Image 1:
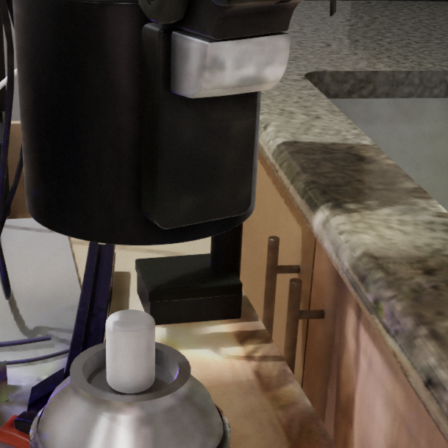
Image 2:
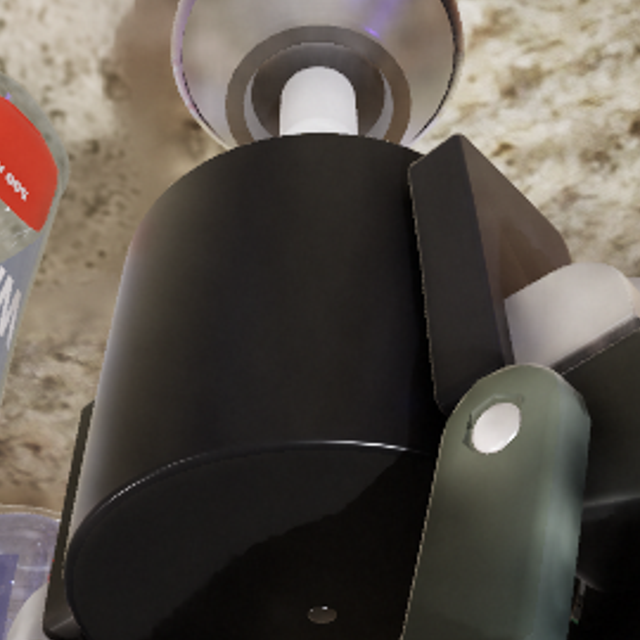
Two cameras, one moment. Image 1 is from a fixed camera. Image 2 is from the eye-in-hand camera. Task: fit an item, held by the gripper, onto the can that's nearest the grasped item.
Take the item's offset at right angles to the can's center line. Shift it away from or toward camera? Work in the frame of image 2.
Toward
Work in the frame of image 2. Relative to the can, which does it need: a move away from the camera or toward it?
toward
